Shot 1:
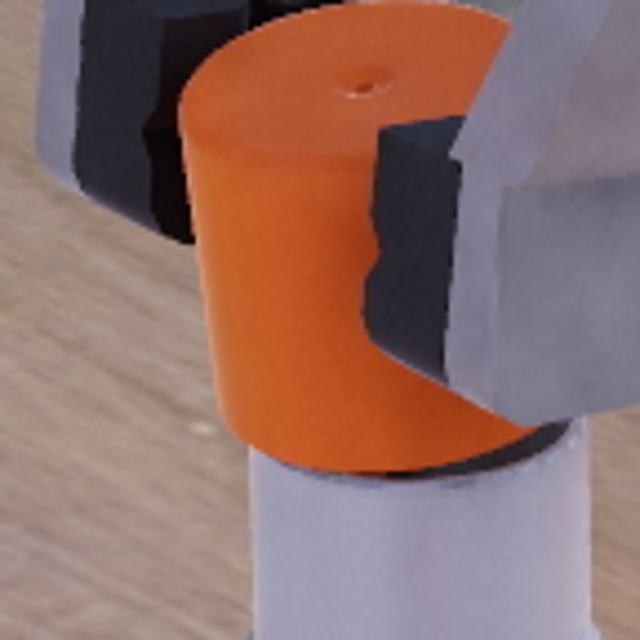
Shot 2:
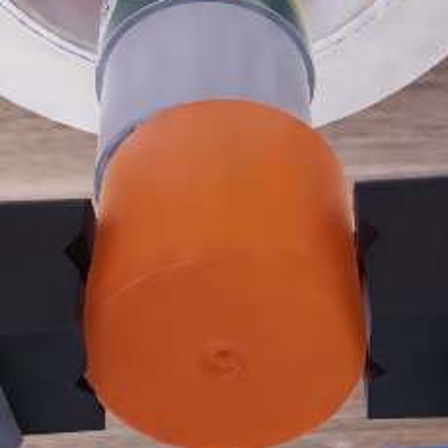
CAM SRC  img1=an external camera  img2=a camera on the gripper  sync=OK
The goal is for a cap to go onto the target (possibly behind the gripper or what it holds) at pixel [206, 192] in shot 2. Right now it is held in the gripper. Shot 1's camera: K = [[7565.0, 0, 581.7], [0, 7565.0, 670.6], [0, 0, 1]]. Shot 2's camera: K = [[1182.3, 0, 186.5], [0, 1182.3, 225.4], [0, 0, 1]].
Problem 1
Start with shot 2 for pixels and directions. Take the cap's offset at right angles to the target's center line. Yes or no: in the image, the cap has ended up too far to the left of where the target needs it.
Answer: No
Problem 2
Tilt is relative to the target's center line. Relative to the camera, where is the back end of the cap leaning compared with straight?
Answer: Toward the camera
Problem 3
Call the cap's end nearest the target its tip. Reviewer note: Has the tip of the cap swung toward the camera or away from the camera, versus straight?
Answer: The tip has swung 7° away from the camera.
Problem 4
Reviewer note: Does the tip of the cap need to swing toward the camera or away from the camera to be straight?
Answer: The tip needs to swing 7° toward the camera.
